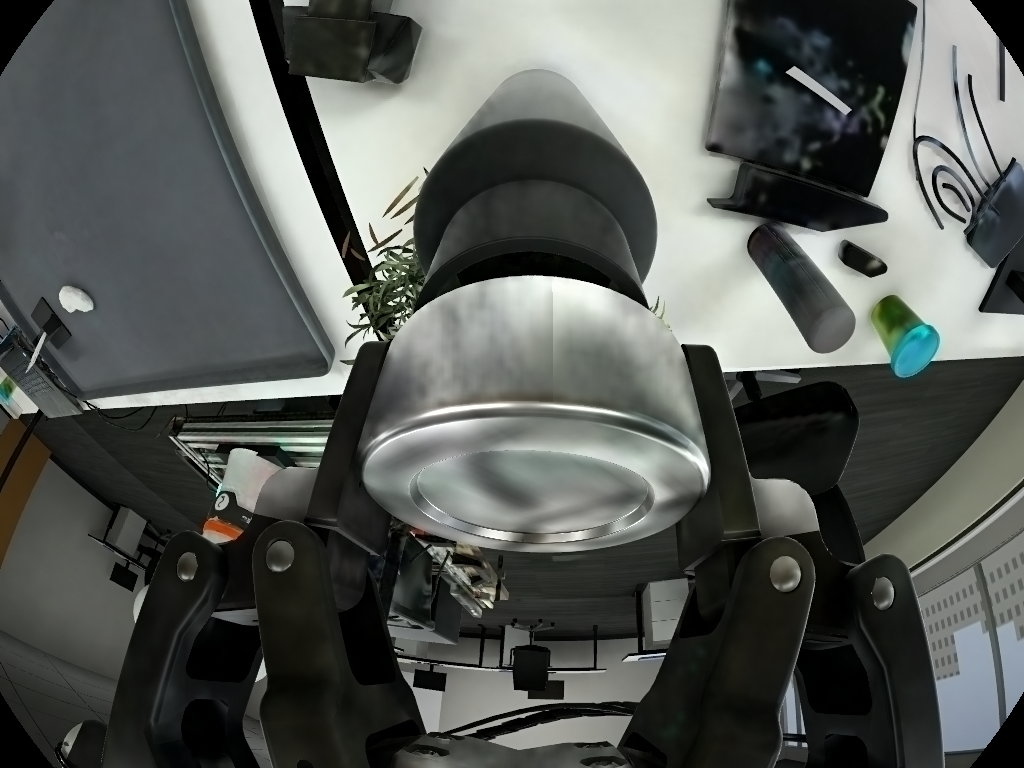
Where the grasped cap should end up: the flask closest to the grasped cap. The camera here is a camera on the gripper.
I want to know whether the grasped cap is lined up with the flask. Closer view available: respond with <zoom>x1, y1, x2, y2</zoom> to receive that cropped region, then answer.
<zoom>270, 190, 680, 600</zoom>
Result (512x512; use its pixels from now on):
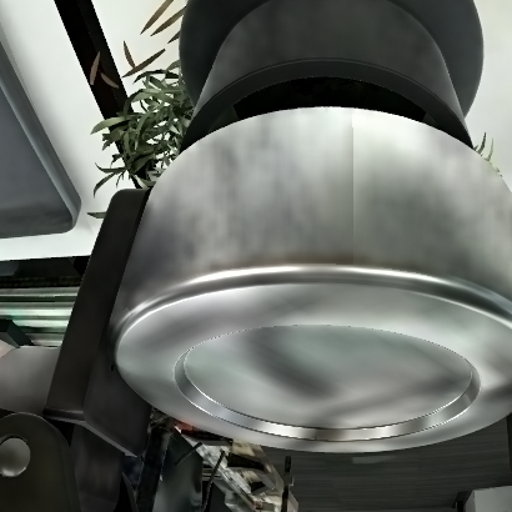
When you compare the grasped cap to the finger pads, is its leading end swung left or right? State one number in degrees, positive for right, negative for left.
0
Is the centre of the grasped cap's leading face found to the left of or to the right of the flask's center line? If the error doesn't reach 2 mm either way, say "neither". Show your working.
Leading end at (332, 257), flask at (326, 195)
Gap along the axis ≈ 10.5 mm
Pushed straight on, it lands at (333, 209)
Its miss has a component of 7.1 px right
Scale that way ≈ 6.12 px/mm
Offset = 7.1 / 6.12 = 1.2 mm
=> neither
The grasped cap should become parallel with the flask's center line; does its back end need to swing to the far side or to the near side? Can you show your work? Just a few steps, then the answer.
Leading end at (332, 257)
20 mm back along its center line: (326, 380)
If it were straight, that would be at (327, 375)
The difference has a component of 5.2 px to the far side
At about 3.52 px/mm, that's 5.2 / 3.52 = 1.5 mm
Its back end leans asin(1.5 / 20) = 4° that way, so its leading end points to the near side
=> near side
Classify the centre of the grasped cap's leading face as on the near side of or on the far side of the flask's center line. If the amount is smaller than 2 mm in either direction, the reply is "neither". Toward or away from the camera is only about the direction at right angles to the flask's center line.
far side
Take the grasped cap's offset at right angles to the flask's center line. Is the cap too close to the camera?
No.
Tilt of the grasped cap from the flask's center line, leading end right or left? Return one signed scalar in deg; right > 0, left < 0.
0
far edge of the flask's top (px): (324, 289)
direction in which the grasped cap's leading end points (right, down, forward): [0.06, -0.78, 0.62]
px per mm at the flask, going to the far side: 4.6
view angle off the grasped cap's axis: 53°
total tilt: 4°
